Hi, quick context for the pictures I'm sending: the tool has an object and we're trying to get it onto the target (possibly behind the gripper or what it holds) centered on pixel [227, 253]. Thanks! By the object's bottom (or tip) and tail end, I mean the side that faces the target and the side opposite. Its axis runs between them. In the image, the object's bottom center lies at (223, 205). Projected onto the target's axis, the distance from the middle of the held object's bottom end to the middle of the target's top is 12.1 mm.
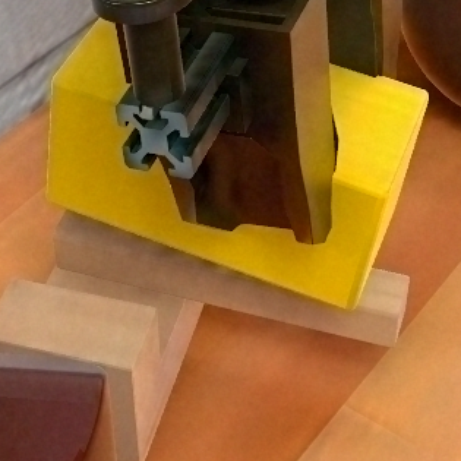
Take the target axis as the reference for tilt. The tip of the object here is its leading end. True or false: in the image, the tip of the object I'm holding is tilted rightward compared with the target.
False
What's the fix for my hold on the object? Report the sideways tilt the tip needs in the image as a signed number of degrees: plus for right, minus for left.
8°
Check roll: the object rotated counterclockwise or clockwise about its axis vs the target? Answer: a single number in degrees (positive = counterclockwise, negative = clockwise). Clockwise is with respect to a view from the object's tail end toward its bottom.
-3
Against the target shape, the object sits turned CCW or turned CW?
CW
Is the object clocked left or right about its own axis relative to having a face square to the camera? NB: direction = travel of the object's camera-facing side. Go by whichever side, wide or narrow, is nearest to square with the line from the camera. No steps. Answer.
left
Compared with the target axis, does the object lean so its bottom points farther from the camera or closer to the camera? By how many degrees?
1 degree farther
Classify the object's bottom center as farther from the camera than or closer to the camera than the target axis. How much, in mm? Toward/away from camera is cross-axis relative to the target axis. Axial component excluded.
0.5 mm farther
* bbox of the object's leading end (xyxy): [43, 109, 395, 316]
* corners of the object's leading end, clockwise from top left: (109, 109), (395, 208), (352, 316), (43, 203)
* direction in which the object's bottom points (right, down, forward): [-0.12, 0.72, 0.68]
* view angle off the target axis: 43 degrees
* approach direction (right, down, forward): [0.01, 0.74, 0.68]
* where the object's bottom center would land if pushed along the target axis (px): (223, 250)
